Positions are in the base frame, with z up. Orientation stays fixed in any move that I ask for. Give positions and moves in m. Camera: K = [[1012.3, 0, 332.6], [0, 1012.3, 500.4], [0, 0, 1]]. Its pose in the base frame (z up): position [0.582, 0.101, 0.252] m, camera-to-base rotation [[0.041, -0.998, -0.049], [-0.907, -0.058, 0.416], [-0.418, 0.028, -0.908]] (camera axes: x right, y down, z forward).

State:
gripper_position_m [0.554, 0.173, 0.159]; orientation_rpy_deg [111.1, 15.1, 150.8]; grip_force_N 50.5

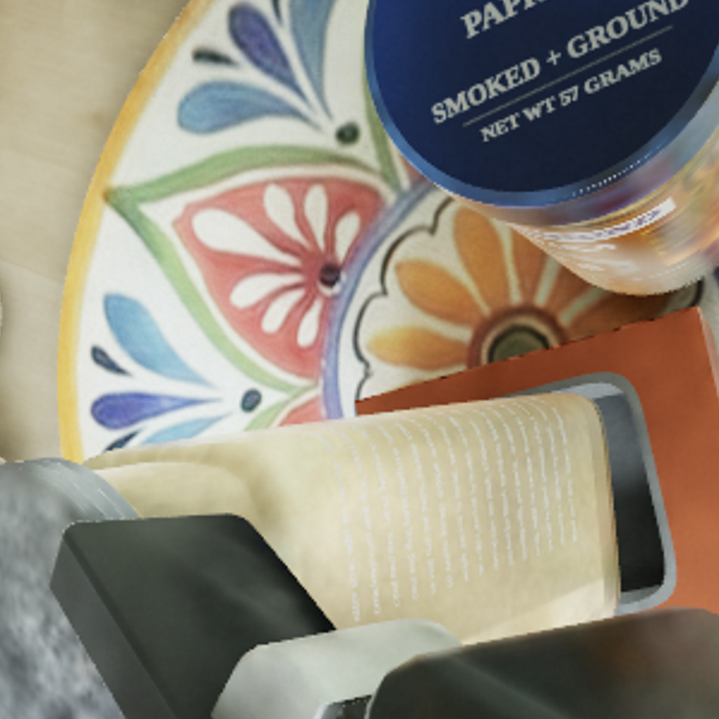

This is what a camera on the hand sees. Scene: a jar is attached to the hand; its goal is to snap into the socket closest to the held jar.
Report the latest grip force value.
50.5 N

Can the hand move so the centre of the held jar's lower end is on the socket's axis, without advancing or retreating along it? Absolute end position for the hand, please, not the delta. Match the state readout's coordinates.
[0.554, 0.173, 0.159]
